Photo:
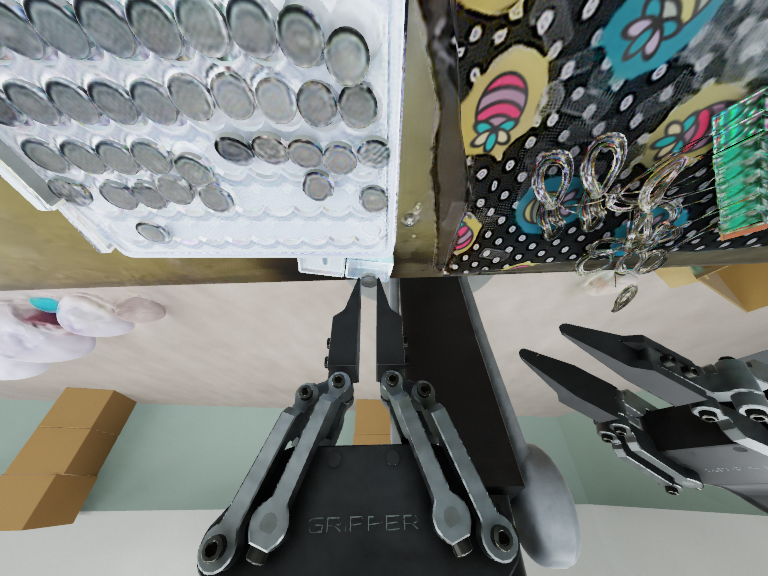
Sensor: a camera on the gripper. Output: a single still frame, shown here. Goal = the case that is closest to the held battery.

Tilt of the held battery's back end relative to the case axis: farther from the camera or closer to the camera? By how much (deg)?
3 deg closer
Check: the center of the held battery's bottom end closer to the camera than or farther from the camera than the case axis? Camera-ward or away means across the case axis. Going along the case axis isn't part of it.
Farther
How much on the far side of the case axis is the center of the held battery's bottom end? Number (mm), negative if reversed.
3.9
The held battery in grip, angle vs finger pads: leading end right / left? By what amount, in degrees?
Unclear from this view: somewhere between 14 deg left and 32 deg right. A closer look or another angle would help.
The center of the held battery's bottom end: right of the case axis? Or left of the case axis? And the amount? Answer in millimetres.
0.3 mm right
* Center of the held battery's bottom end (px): (368, 278)
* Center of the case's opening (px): (368, 270)
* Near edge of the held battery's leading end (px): (369, 271)
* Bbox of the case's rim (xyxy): [347, 259, 391, 280]
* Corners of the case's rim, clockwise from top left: (349, 259), (391, 264), (386, 280), (347, 276)
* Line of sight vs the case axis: 49 deg
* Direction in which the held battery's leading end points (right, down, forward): [-0.02, -0.76, 0.65]
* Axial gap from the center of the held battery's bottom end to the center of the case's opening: 2.7 mm
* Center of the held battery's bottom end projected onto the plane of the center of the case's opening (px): (369, 274)
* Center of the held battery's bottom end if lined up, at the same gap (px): (368, 274)
